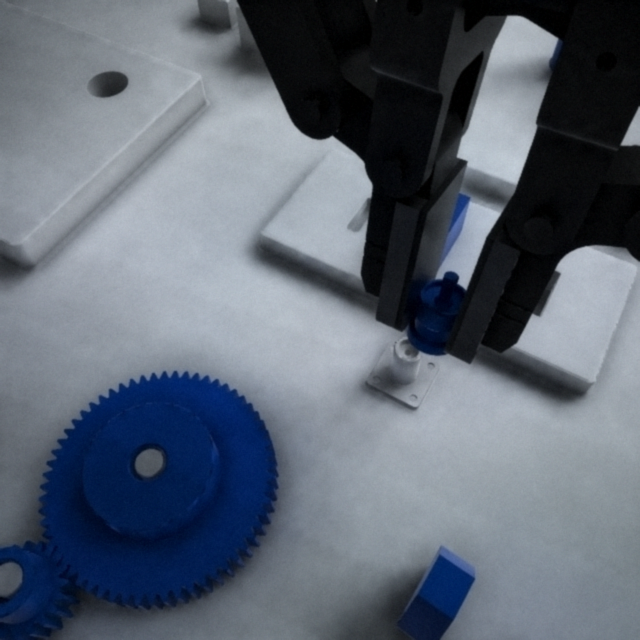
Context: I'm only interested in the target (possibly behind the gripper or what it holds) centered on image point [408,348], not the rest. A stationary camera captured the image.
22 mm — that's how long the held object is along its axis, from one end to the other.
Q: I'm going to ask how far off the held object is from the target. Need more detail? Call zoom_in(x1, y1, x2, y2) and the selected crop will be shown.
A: zoom_in(320, 230, 510, 420)
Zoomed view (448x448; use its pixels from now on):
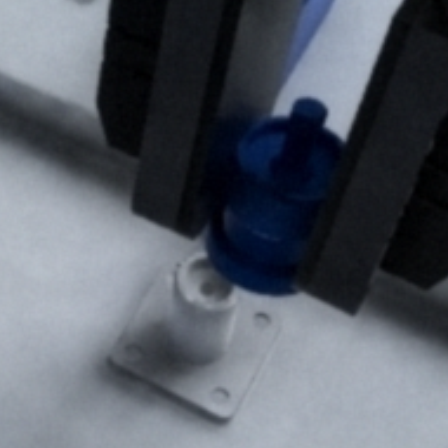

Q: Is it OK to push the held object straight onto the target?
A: No. Swing the held object's rear end 2 degrees left and 10 degrees towards the camera, pivoting on its lower end. Move the held object 5.4 mm left and 3.8 mm away from the camera. Then guide it straight on.
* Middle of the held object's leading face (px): (265, 249)
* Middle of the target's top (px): (209, 280)
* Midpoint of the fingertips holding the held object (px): (291, 162)
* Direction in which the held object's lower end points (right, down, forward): [-0.06, 0.66, 0.75]
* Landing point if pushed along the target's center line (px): (247, 317)
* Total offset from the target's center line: 6.6 mm
